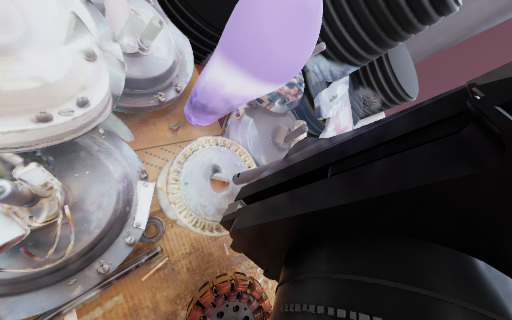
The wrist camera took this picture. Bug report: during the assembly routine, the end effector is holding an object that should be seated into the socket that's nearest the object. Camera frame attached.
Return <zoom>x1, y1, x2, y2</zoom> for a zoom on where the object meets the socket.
<zoom>180, 110, 280, 210</zoom>
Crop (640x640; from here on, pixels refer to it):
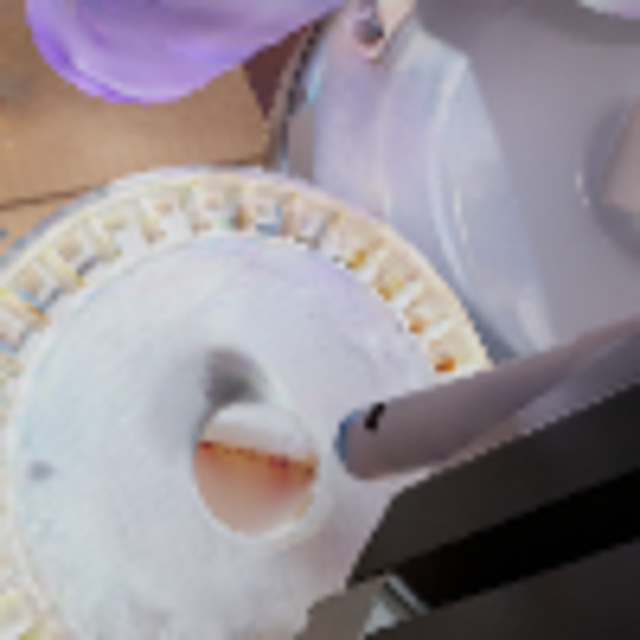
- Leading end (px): [368, 445]
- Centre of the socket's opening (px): [258, 468]
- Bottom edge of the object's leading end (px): [376, 482]
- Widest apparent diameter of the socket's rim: 137 px
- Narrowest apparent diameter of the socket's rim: 126 px
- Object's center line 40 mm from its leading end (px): [490, 412]
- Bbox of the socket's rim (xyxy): [193, 400, 320, 537]
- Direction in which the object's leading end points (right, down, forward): [-0.56, 0.21, 0.80]
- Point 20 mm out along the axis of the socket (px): [303, 457]
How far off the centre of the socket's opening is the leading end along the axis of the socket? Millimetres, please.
Unclear at this size: roughly 8 to 35 mm. A closer look would help.
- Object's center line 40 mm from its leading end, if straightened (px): [491, 416]
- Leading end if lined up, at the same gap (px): [332, 450]
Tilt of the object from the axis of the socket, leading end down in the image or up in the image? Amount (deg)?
Down, 1°
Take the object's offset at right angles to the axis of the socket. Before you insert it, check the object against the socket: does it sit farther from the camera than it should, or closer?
Farther
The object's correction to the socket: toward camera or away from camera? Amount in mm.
Toward camera, 7.5 mm.
